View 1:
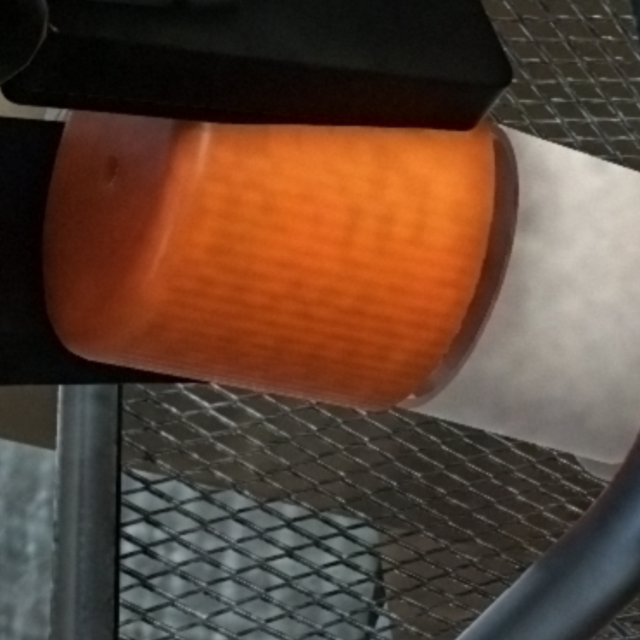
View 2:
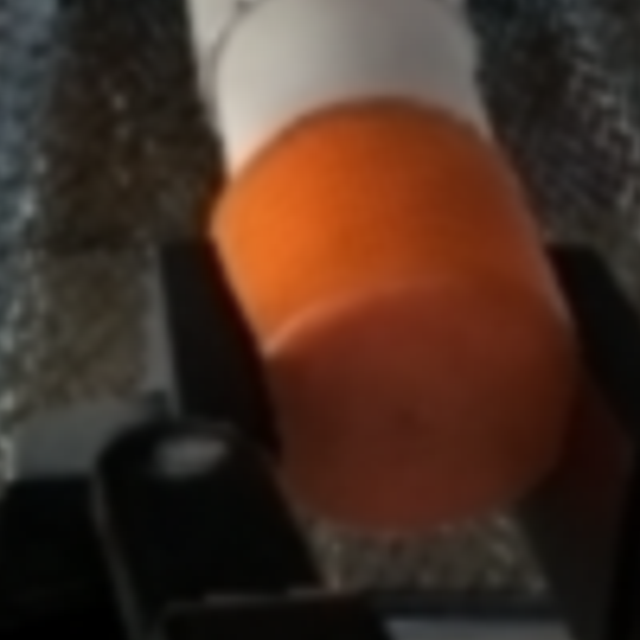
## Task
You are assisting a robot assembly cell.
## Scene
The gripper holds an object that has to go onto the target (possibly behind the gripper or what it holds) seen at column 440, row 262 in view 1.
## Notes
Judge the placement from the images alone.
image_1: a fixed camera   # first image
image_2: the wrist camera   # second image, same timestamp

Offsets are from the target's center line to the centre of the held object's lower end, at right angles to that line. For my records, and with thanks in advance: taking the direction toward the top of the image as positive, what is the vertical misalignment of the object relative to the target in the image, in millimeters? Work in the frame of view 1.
+1.1 mm

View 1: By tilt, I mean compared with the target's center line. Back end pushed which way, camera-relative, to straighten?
Away from the camera.

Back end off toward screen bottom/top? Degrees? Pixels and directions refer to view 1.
Toward screen bottom, 3°
